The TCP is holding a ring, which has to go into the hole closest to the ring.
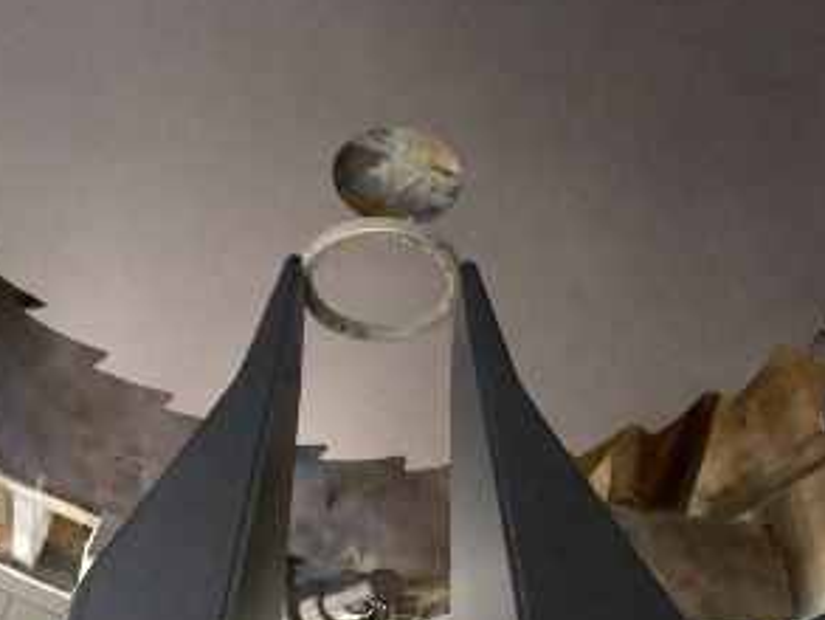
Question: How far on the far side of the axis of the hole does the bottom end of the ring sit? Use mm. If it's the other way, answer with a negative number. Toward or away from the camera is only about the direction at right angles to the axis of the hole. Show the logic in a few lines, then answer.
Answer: Leading end at (380, 278), hole at (396, 179)
Gap along the axis ≈ 36.5 mm
Pushed straight in, it lands at (398, 158)
Its miss has a component of 20.8 px closer to the camera
Scale that way ≈ 3.32 px/mm
Offset = 20.8 / 3.32 = 6.3 mm
Final answer: -6.3
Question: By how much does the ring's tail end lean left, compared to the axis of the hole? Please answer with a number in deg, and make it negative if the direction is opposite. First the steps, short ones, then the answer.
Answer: Leading end at (380, 278)
10 mm back along its center line: (380, 317)
If it were straight, that would be at (374, 320)
The difference has a component of 5.2 px right
At about 5.7 px/mm, that's 5.2 / 5.7 = 0.9 mm
Its tail end leans asin(0.9 / 10) = 5° that way, so its leading end points left
Final answer: -5
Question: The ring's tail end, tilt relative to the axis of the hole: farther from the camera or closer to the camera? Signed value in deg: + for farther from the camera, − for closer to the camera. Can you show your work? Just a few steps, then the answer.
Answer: If it were straight, the ring would be seen about 49° from end-on
It's seen about 44° from end-on
Its tail end leans 49 - 44 = 5° closer to the camera, so its leading end points farther from the camera
Final answer: -5
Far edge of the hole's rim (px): (390, 225)
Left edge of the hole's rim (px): (331, 169)
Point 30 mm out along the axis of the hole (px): (383, 274)
